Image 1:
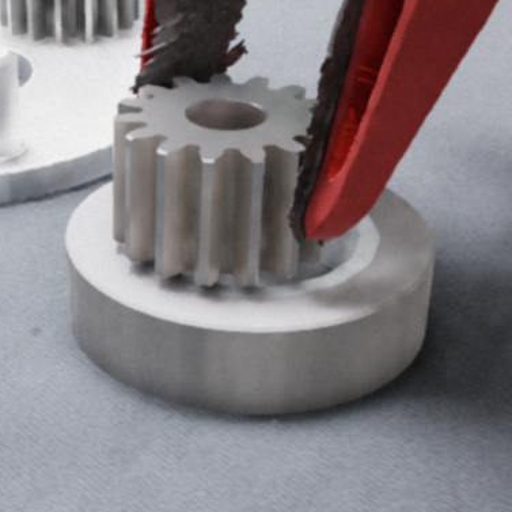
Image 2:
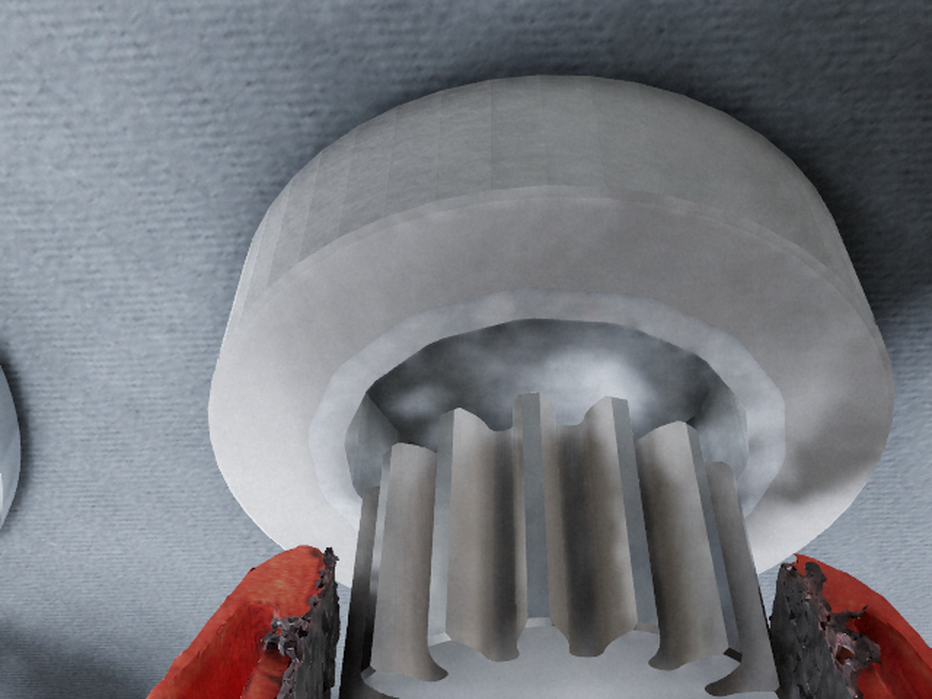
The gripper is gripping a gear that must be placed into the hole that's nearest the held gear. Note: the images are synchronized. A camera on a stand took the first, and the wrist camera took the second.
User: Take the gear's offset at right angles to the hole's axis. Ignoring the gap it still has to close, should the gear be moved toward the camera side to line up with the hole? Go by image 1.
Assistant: No
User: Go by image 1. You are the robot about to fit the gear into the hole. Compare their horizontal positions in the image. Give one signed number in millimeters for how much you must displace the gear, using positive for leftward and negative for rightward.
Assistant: -5.4 mm
